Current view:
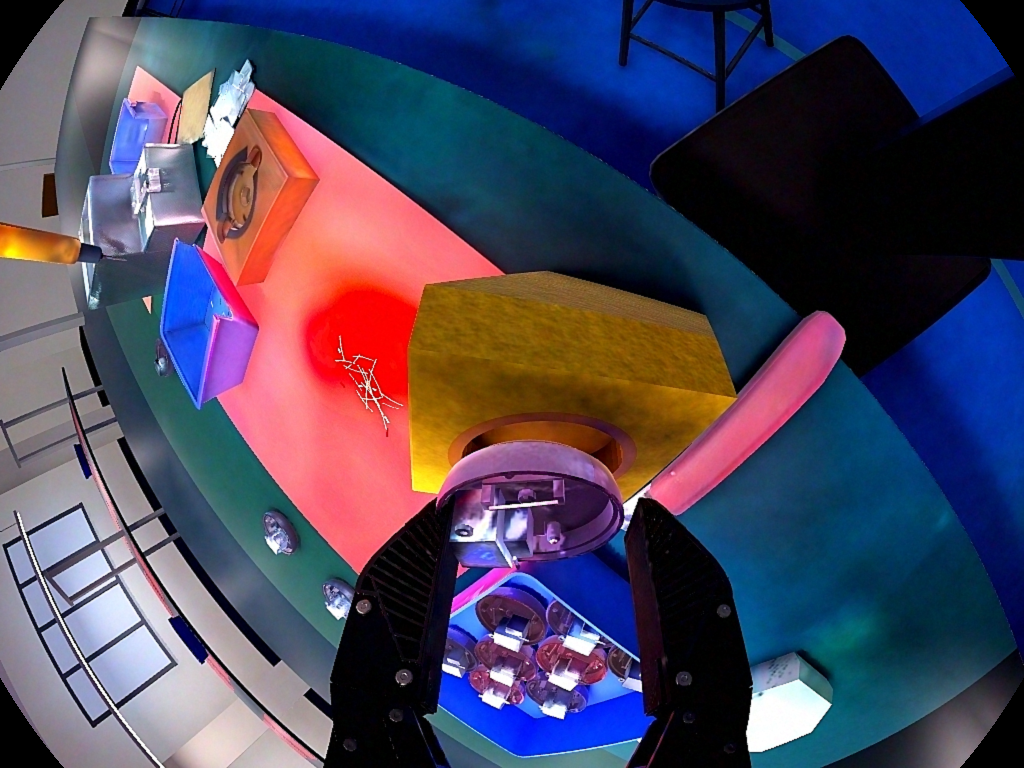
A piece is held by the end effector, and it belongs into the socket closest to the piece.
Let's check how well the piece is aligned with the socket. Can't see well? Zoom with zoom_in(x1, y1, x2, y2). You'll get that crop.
zoom_in(390, 240, 750, 600)
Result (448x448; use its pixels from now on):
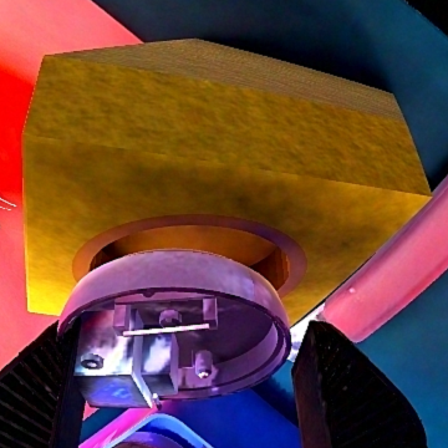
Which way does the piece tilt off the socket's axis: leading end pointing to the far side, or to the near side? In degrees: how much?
11° to the far side
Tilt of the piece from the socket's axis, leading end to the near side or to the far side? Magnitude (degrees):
11° to the far side
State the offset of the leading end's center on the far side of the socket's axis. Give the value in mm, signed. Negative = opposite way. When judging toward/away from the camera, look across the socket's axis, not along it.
-10.8
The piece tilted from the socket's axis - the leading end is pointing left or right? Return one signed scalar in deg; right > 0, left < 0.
+1
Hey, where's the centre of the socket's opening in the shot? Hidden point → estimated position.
(189, 278)
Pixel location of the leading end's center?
(174, 307)
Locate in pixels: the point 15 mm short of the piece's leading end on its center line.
(173, 352)
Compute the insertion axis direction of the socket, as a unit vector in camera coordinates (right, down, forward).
[0.03, -0.80, 0.60]
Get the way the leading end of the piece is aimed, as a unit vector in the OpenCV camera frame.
[0.05, -0.67, 0.74]
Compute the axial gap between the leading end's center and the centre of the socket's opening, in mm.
14.7
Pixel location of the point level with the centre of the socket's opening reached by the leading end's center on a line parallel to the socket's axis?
(175, 262)
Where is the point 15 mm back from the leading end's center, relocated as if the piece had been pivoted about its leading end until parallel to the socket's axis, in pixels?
(174, 356)
